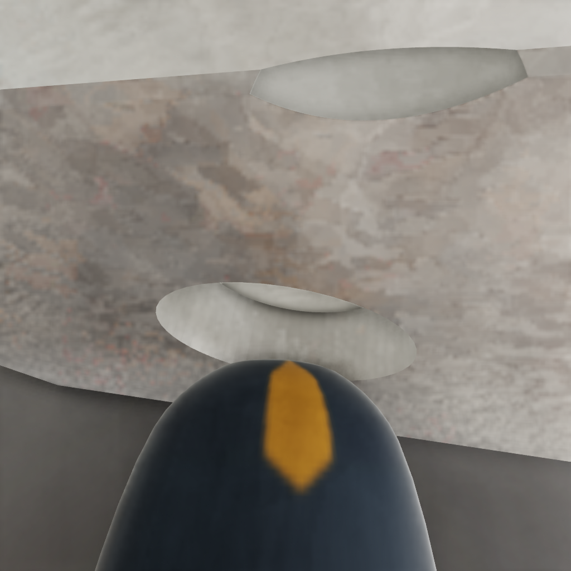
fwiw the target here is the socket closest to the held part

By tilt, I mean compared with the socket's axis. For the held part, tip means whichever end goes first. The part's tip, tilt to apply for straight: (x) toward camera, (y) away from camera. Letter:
y
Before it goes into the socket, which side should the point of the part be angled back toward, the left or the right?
It should be angled back toward the right.
